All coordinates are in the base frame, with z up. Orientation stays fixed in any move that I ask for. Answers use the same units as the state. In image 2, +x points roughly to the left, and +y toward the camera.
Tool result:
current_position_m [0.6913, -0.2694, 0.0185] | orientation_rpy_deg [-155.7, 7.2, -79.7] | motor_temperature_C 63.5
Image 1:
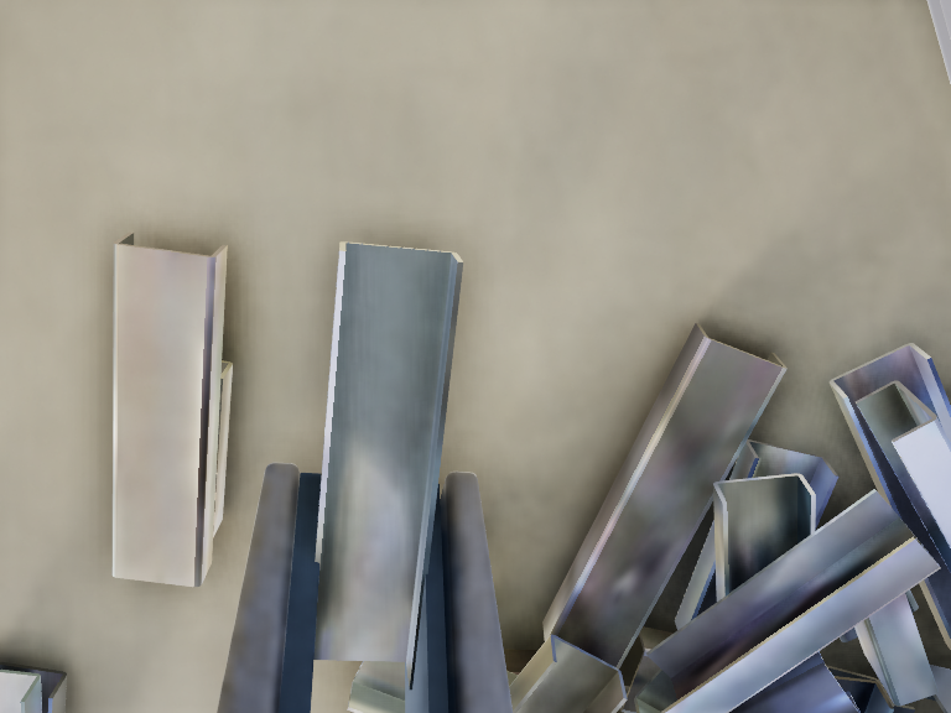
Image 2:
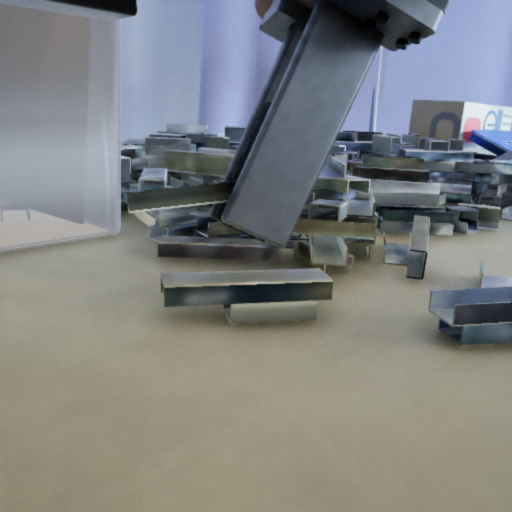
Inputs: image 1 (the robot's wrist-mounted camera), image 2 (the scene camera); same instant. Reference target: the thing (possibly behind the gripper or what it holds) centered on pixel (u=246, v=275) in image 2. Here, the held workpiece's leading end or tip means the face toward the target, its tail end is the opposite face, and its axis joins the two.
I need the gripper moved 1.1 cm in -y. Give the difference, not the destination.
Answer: [0.0000, -0.0110, 0.0000]
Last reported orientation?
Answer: [-155.7, 7.2, -79.7]
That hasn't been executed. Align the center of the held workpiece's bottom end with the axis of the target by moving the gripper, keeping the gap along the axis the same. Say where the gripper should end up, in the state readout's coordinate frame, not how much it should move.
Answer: [0.6791, -0.2412, 0.0185]
